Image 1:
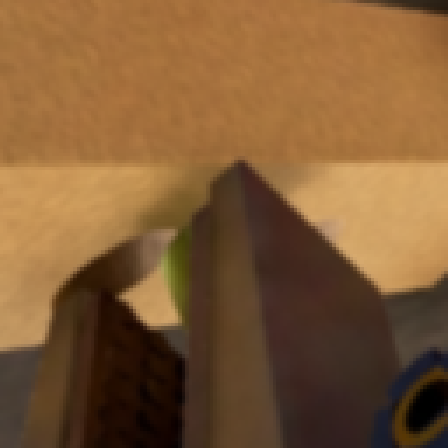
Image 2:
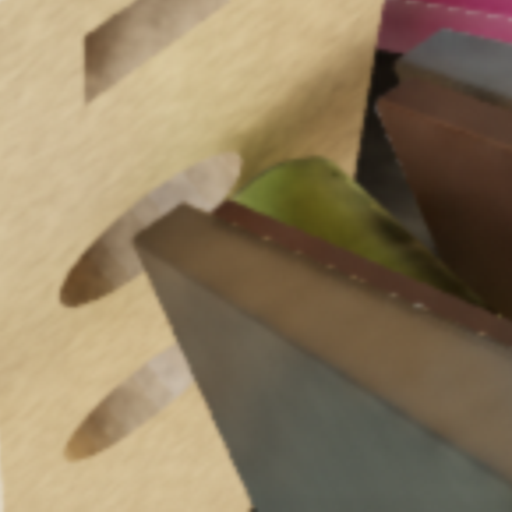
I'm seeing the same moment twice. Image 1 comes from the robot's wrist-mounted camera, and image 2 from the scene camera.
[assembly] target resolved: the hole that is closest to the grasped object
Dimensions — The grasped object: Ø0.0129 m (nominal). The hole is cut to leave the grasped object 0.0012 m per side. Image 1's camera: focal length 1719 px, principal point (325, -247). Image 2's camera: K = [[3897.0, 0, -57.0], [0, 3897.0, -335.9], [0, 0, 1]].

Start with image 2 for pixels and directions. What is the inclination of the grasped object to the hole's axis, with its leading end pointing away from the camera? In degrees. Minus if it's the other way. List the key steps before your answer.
If it were straight, the grasped object would be seen about 76° from end-on
It's seen about 61° from end-on
Its tail end leans 76 - 61 = 15° toward the camera, so its leading end points away from the camera
So: 15

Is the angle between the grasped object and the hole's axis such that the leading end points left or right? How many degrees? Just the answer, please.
5° left

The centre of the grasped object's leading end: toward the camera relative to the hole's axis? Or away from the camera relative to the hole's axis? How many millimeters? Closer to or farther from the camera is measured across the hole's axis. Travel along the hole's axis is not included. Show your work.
Image 2: leading end at (263, 223), hole at (151, 230)
Image 1: leading end at (214, 242), hole at (116, 272)
Let g be the gap along the axis, d the offset away from image 2's camera, and s the offset to the right in image 2
s ≈ 6.1 mm
In image 2 it looks 4.4 mm out along the axis: 0.97 g + 0.25 d = 4.4
In image 1 it looks 10.6 mm across the axis (right is positive): 0.72 d + 0.7 s = 10.6
Solving: g = 2.3 mm, d = 8.8 mm
So: 8.8 mm away
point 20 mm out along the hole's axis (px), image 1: (208, 438)
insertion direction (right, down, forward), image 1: [-0.53, -0.71, 0.48]
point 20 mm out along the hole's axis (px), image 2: (343, 468)
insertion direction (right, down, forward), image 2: [-0.59, -0.70, 0.39]
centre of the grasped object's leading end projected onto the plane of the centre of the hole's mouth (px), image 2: (242, 198)
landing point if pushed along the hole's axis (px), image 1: (204, 224)
